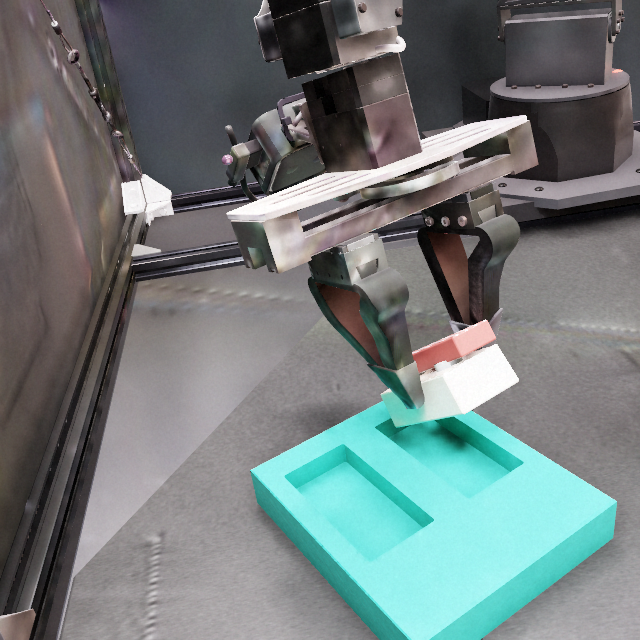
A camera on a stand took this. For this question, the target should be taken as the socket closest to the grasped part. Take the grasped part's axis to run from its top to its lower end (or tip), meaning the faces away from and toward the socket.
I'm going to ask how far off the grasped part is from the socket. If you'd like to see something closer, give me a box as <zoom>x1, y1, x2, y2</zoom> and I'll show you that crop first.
<zoom>300, 300, 640, 640</zoom>
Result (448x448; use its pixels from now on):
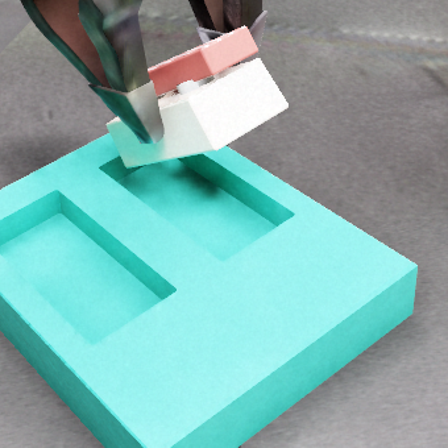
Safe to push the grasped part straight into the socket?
No. Swing the grasped part's top 24° to the right and 30° nearer to the camera, pivoting on its lower end. Shift the grasped part 5.2 mm to the left. Then guide it straight in.
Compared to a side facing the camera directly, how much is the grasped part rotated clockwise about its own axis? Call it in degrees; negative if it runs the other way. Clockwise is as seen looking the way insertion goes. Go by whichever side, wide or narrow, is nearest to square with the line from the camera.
-30
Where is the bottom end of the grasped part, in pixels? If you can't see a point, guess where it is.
x=203, y=142
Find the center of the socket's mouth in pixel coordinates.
x=191, y=189
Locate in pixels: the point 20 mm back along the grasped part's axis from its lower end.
x=179, y=95
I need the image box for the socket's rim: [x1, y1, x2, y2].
[97, 129, 296, 262]
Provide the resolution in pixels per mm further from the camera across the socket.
1.6
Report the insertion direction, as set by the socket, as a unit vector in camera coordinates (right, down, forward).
[0.12, 0.86, 0.49]
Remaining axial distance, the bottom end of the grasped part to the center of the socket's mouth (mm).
22.9 mm
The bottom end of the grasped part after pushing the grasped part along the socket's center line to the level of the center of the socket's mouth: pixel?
x=205, y=189
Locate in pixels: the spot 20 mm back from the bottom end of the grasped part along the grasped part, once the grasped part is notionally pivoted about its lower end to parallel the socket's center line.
x=201, y=99
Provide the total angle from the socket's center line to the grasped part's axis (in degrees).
38
